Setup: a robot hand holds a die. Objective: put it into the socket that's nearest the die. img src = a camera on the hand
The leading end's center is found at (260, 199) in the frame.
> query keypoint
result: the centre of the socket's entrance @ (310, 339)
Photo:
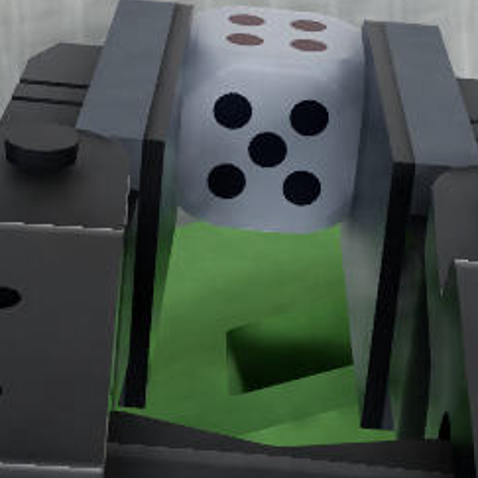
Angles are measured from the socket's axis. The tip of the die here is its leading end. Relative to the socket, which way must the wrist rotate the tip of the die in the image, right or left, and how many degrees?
Right, 20 degrees
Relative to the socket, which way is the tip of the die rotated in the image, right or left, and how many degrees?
Left, 20 degrees
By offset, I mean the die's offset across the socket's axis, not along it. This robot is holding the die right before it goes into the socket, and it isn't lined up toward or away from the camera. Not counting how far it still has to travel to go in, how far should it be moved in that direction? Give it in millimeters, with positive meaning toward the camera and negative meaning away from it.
-4 mm
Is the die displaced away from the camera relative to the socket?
No
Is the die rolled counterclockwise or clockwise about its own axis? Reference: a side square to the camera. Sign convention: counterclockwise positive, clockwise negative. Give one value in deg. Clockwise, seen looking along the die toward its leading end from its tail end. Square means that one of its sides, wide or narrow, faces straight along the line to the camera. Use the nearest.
1
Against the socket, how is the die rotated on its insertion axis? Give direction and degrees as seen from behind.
Clockwise 4°
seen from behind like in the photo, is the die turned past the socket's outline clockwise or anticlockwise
clockwise
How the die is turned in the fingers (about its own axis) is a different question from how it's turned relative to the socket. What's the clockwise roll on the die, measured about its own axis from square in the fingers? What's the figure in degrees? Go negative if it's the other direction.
0
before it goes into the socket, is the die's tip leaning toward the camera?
no
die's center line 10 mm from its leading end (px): (270, 100)
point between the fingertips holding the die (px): (268, 139)
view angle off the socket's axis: 67 degrees
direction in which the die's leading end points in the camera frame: [-0.08, 0.94, 0.33]
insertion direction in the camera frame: [0.27, 0.94, 0.23]
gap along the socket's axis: 17 mm
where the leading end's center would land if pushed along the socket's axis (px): (306, 356)
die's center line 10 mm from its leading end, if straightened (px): (232, 100)
